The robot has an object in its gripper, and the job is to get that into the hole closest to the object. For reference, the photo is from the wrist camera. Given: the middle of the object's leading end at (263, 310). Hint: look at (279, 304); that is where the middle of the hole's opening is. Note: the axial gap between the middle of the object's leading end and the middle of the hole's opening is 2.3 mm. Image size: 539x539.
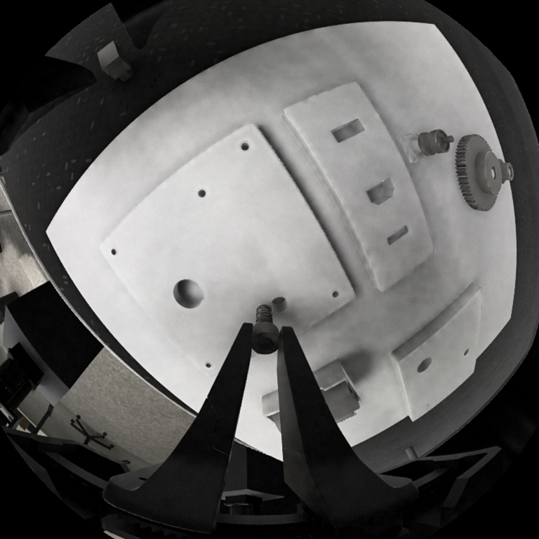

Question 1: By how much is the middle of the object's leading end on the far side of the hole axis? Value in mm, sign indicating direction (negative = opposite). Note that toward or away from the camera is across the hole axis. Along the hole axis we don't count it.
1
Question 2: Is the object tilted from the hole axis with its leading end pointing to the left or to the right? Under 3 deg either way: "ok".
ok
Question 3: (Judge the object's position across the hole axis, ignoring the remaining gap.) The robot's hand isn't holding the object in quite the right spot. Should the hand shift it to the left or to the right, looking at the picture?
It should shift it to the right.
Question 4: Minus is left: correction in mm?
9 mm
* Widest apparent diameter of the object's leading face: 15 px
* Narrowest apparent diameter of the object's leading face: 13 px
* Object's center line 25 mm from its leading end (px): (265, 339)
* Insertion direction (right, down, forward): [-0.07, -0.30, 0.95]
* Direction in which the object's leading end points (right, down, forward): [-0.05, -0.33, 0.94]
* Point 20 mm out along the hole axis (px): (284, 324)
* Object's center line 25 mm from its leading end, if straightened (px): (266, 338)
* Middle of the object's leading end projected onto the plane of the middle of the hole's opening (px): (263, 308)
